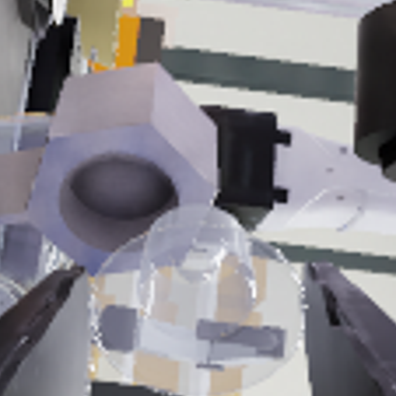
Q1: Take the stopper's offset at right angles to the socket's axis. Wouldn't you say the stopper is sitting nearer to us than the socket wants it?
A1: Yes
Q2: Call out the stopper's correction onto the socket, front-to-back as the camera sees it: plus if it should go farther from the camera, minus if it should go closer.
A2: +8.1 mm
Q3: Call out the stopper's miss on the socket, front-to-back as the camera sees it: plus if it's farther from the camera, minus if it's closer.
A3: -8.1 mm
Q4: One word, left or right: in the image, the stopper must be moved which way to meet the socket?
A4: left
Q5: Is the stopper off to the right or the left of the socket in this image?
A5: The right
